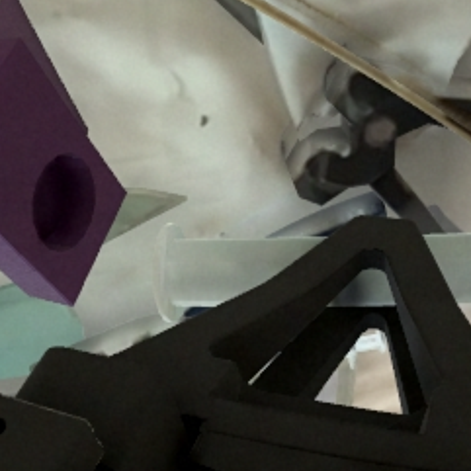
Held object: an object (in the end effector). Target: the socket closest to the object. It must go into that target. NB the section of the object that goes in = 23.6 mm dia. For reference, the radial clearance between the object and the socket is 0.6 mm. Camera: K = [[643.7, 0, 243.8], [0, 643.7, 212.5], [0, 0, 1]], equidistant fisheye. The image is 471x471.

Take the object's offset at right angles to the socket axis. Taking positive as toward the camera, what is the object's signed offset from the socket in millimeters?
-8.5 mm
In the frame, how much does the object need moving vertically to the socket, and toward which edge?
12.9 mm, toward the top edge
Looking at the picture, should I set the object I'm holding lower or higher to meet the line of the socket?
higher
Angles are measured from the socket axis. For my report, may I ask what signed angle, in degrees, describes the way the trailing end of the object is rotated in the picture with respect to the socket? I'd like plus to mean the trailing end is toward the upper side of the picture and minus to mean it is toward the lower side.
+9.4°
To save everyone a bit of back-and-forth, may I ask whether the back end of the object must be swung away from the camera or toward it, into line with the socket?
Toward
